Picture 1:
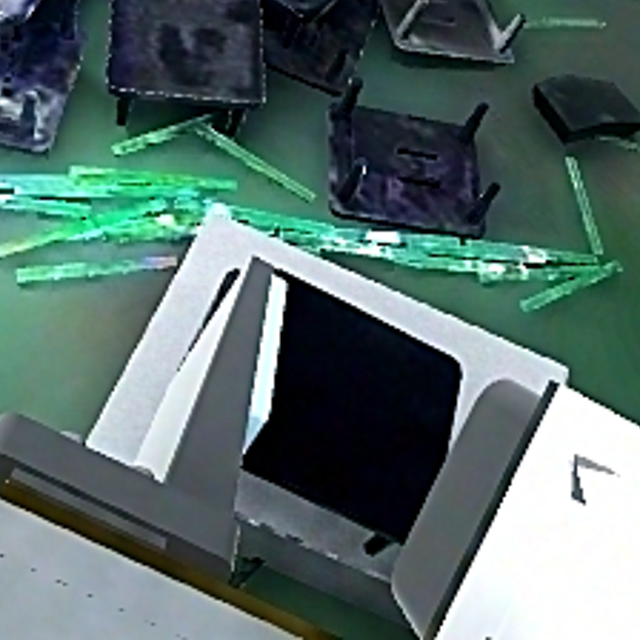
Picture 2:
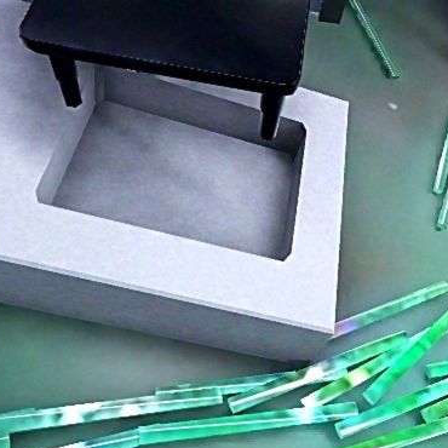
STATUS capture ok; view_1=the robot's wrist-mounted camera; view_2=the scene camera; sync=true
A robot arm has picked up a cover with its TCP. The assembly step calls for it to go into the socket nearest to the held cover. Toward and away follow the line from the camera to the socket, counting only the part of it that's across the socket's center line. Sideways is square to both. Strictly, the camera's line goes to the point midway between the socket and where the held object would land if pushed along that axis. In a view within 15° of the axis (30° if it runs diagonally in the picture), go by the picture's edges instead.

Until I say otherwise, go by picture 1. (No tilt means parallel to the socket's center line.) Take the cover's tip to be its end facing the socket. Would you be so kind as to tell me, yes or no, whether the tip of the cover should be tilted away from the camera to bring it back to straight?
Yes

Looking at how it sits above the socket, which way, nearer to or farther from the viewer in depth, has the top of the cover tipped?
Away from the viewer

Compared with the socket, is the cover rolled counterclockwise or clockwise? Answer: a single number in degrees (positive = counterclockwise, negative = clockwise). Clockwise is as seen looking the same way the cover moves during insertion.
1

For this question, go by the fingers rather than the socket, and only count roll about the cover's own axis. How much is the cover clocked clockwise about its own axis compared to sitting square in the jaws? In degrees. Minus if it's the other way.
1

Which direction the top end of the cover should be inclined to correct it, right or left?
It should be inclined to the left.

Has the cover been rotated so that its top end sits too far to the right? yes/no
yes

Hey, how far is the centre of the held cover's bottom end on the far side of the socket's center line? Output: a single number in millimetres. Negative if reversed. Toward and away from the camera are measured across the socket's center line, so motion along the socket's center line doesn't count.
-14.8

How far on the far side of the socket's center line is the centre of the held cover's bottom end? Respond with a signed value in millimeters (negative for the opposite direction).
-14.8
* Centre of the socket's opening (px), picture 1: x=298, y=378
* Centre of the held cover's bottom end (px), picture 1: x=305, y=437
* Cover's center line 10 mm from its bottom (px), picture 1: x=326, y=415
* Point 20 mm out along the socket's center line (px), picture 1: x=324, y=331
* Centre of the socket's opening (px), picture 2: x=188, y=156
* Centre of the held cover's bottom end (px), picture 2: x=186, y=66
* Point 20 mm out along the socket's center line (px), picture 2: x=203, y=76
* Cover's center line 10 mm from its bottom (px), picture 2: x=185, y=22
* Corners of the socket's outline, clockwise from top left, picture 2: x=97, y=60, x=307, y=123, x=290, y=264, x=30, y=200
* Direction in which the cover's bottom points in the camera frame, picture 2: [-0.15, 0.48, 0.86]
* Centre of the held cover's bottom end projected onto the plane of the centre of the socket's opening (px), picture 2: x=181, y=97
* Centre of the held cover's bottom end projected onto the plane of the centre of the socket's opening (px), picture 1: x=294, y=455
